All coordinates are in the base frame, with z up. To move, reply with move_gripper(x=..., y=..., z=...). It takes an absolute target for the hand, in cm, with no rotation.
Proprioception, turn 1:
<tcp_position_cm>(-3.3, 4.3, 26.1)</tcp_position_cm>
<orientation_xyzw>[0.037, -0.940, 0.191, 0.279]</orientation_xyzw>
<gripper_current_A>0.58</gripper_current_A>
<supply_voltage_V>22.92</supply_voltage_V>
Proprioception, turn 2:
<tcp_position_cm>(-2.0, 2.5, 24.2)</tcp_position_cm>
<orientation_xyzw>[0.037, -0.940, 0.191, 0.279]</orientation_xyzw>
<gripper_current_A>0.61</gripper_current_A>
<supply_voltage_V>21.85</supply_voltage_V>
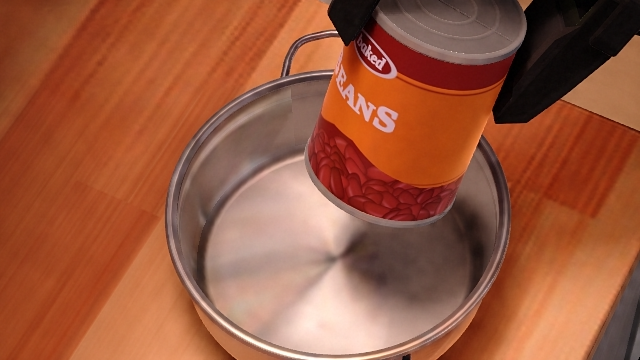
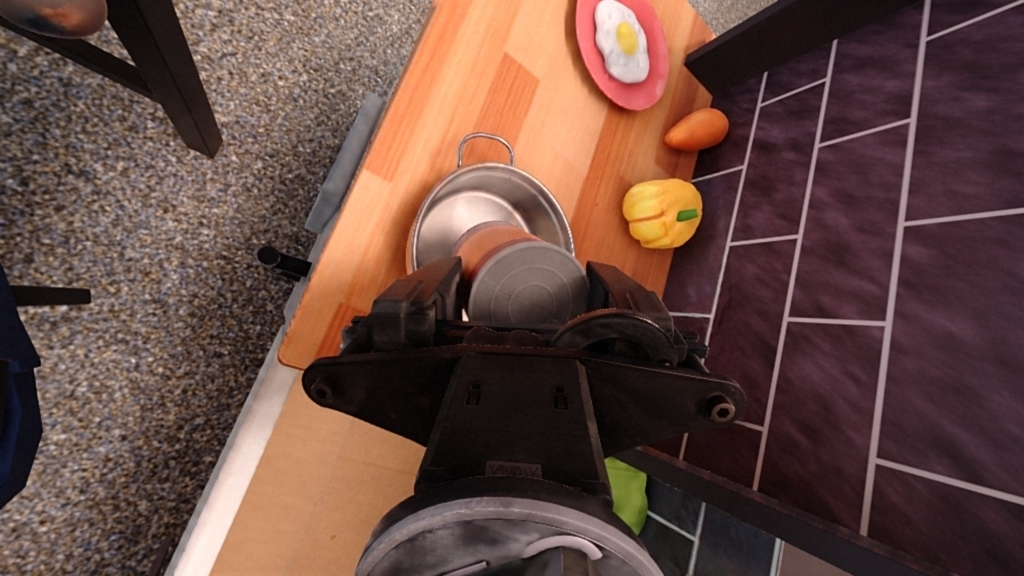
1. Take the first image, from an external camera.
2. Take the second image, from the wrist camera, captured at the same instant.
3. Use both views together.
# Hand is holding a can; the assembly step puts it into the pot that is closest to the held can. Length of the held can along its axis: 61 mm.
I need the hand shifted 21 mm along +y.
move_gripper(x=-2.0, y=4.6, z=24.2)
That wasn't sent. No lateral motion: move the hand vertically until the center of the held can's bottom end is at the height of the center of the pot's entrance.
move_gripper(x=-2.0, y=2.5, z=23.2)
